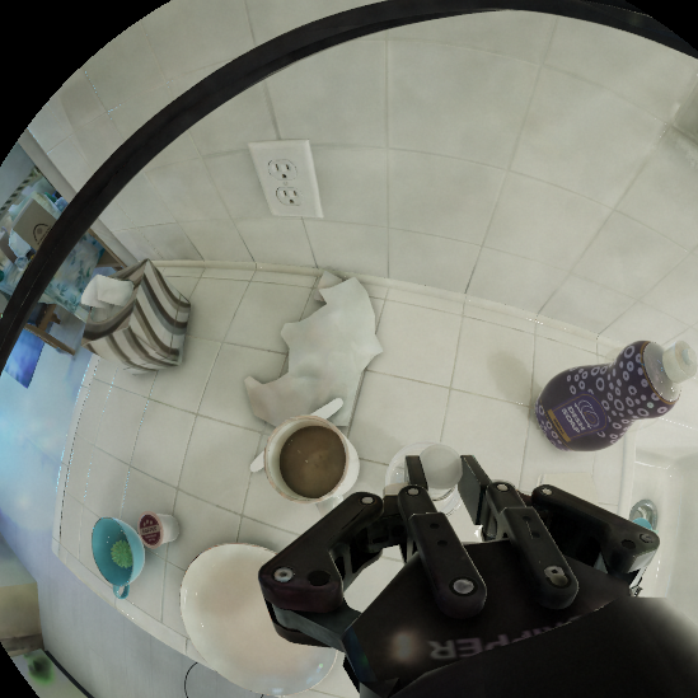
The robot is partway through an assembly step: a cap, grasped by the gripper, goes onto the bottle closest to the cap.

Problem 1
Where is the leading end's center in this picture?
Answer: (435, 471)
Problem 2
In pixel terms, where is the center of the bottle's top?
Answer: (436, 479)
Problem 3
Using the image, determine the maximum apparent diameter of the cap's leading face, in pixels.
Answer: 46 px
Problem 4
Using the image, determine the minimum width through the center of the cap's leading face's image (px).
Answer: 44 px
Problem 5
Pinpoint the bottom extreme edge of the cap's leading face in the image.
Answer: (436, 494)
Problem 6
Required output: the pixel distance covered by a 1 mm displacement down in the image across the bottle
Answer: 1.7
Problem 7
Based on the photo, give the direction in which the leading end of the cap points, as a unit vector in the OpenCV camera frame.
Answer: [-0.08, 0.41, 0.91]
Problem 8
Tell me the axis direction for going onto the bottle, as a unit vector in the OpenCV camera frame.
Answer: [-0.02, 0.26, 0.97]
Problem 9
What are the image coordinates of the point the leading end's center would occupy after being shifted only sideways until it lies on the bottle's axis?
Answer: (439, 479)
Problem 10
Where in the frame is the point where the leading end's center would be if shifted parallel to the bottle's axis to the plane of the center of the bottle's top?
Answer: (433, 472)
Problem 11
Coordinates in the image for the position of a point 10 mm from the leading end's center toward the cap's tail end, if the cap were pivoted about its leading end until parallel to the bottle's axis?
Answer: (438, 470)
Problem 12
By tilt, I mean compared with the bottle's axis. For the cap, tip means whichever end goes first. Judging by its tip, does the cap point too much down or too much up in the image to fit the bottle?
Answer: down
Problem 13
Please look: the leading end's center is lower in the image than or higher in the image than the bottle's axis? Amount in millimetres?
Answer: higher, 4.1 mm
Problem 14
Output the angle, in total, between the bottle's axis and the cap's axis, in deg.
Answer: 10 deg
